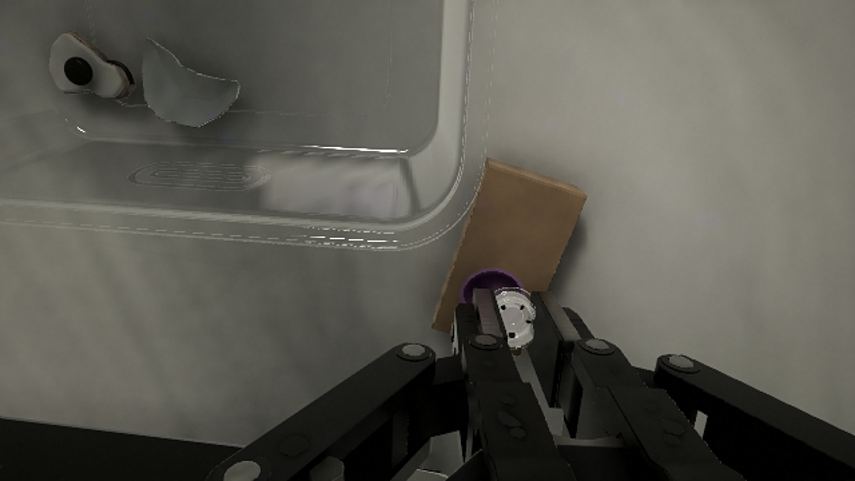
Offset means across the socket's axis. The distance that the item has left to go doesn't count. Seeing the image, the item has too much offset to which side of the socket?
The right
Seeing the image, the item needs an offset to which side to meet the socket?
The left
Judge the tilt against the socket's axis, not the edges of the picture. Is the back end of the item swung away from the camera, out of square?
No
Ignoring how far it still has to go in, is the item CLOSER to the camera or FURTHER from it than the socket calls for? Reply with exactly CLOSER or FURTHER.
FURTHER
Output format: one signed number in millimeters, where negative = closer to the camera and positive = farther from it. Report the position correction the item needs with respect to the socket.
-5
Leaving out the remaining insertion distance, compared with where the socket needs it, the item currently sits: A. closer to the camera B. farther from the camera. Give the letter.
B
